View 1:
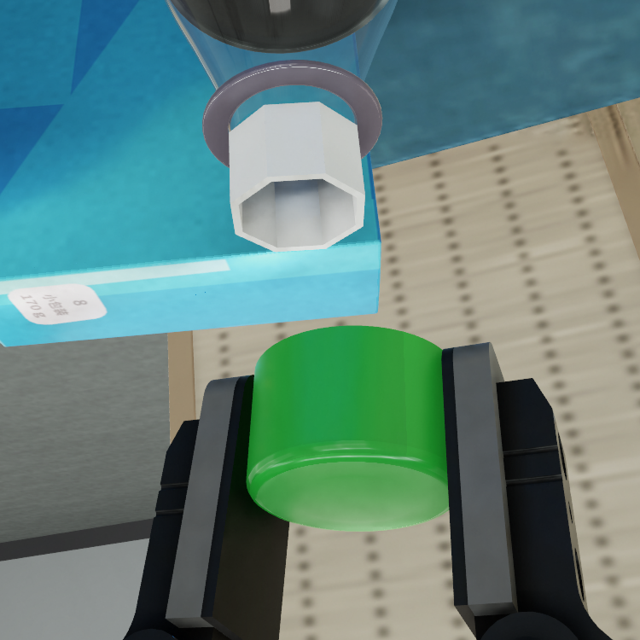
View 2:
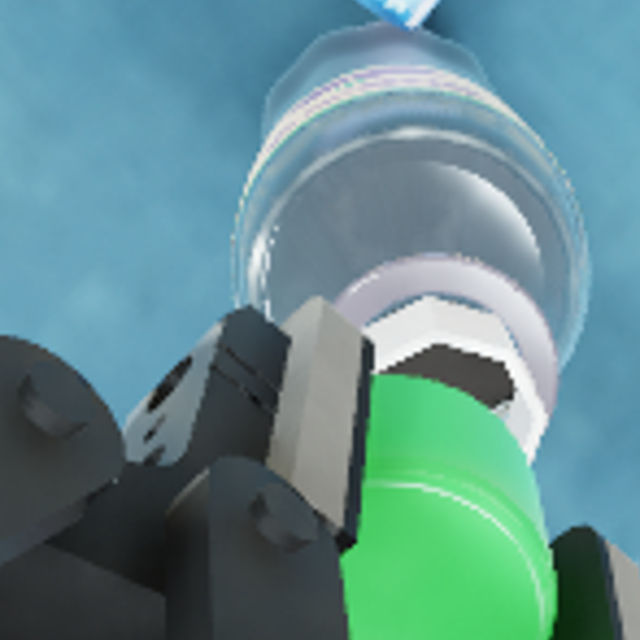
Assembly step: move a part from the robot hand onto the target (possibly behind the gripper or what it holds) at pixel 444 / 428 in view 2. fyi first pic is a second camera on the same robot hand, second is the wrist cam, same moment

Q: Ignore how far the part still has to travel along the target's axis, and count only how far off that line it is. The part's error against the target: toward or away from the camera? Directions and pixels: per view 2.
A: Toward

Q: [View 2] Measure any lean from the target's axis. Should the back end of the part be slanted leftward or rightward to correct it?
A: It should be slanted rightward.

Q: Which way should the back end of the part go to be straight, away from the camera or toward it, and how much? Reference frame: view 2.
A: Toward the camera, 6 degrees.

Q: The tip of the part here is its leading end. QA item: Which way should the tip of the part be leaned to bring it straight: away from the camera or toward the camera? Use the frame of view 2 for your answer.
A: The tip should be leaned 6° away from the camera.

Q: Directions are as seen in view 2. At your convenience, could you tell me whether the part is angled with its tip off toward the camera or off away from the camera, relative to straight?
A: Toward

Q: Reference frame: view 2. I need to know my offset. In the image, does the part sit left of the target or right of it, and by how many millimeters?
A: Left of it, 7.7 mm

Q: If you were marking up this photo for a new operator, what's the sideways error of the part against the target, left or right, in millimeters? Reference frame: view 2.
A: Left, 7.7 mm
